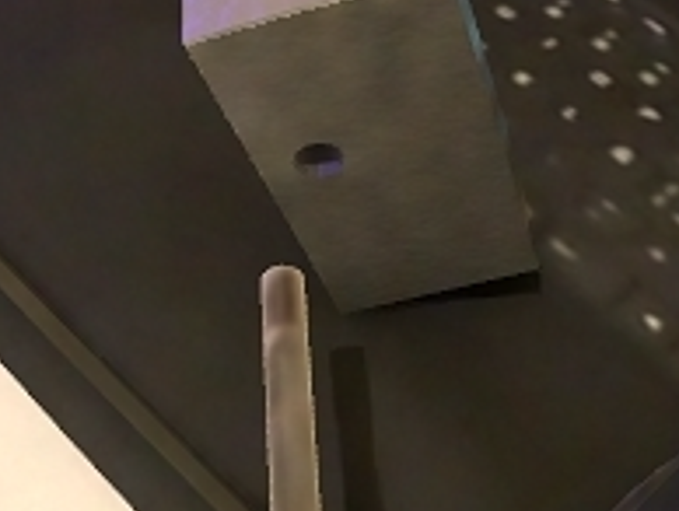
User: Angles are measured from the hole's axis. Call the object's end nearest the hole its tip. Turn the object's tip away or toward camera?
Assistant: toward

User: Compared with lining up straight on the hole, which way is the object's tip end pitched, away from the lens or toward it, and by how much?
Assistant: Away from the lens, 5°

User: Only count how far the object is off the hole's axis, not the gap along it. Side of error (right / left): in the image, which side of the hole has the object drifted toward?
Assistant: Left

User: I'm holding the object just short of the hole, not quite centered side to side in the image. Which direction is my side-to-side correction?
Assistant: Rightward.

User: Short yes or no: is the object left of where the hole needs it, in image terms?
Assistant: Yes

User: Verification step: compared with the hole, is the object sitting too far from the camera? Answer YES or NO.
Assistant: NO

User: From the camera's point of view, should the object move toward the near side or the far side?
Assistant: Toward the far side.
